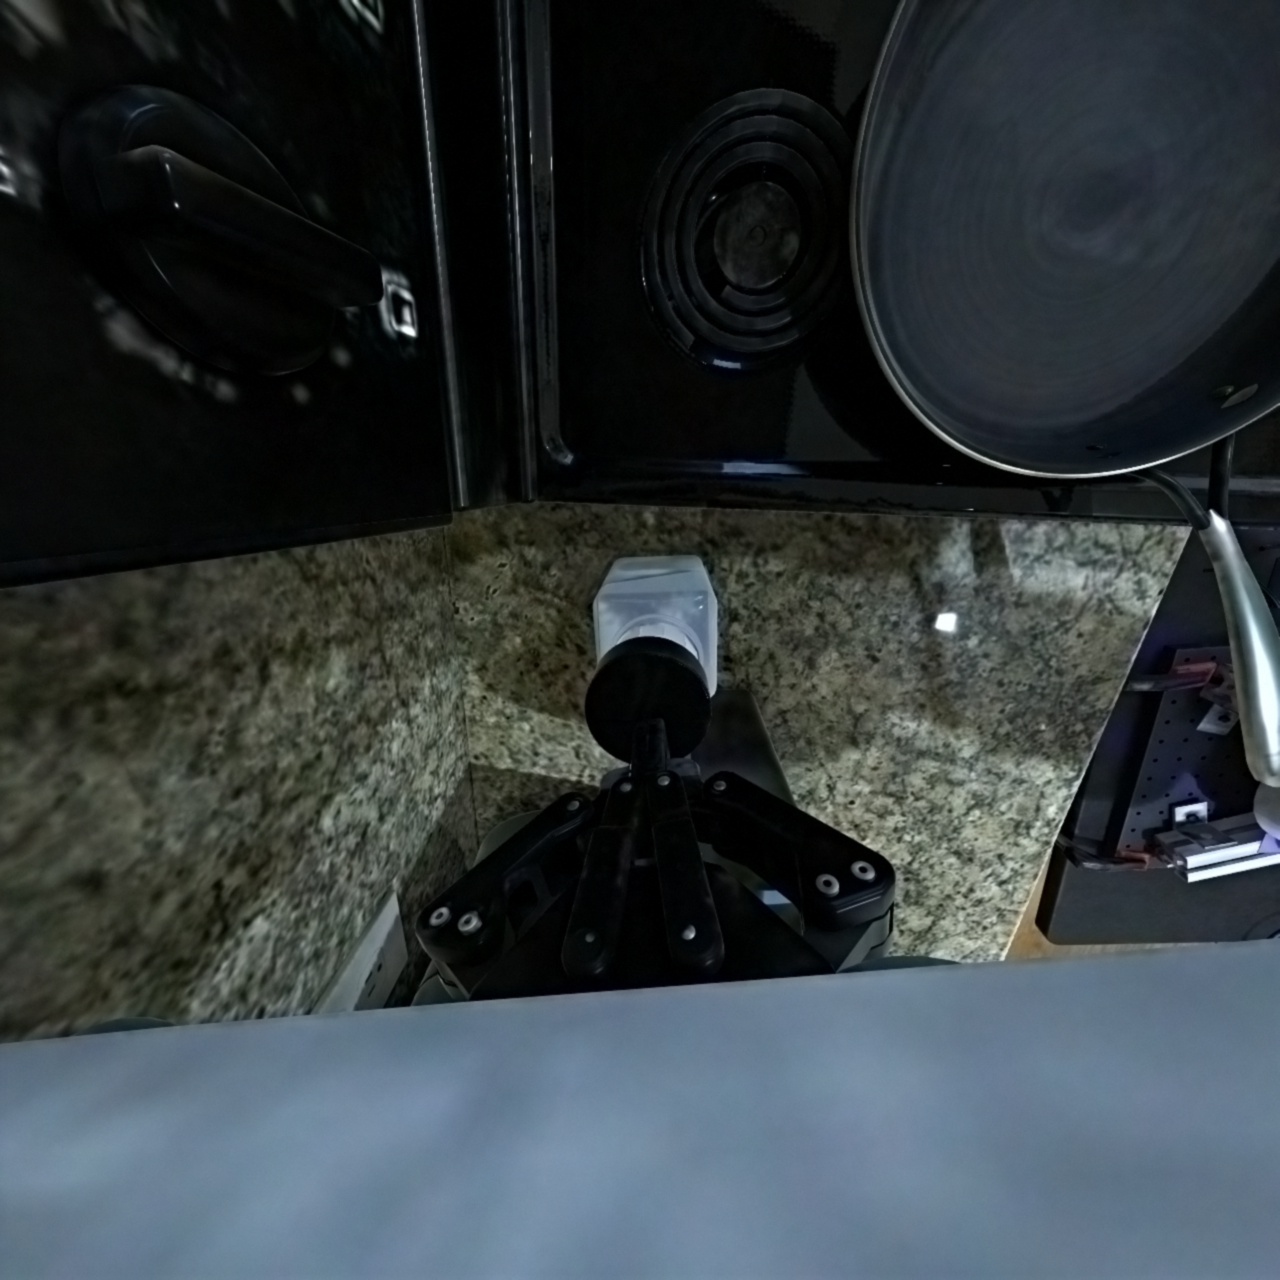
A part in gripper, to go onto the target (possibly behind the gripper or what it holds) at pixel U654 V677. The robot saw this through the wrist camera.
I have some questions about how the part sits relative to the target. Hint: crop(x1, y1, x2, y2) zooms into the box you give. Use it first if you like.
crop(580, 570, 780, 770)
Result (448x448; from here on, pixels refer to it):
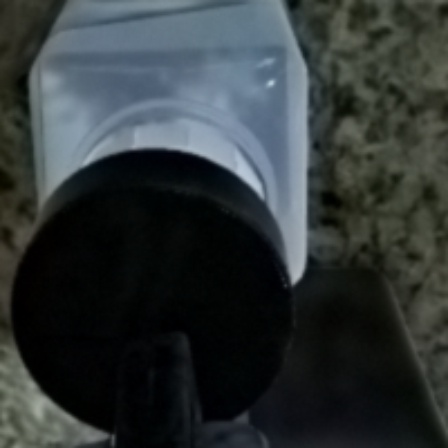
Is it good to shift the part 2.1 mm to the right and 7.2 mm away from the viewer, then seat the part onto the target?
Yes. It's already straight, so go ahead.
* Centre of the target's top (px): (167, 240)
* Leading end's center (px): (155, 270)
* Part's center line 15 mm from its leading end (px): (151, 304)
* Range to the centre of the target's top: 25.2 cm
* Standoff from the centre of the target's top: 31.0 mm
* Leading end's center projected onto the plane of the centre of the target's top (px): (160, 212)
